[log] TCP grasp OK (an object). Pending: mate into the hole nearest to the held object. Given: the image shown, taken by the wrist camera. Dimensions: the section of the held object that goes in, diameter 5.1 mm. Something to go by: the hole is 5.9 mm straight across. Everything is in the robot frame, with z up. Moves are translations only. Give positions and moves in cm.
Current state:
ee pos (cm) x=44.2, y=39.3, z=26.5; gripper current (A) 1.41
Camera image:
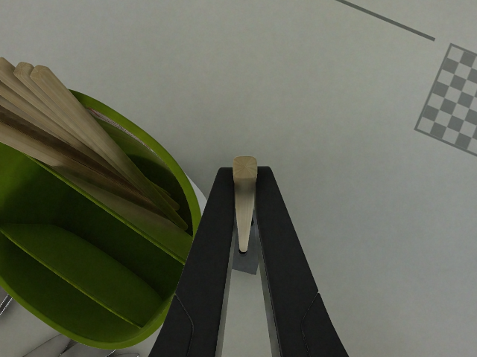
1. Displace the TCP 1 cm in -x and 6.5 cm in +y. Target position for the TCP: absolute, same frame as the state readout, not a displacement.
x=43.2, y=45.8, z=26.5
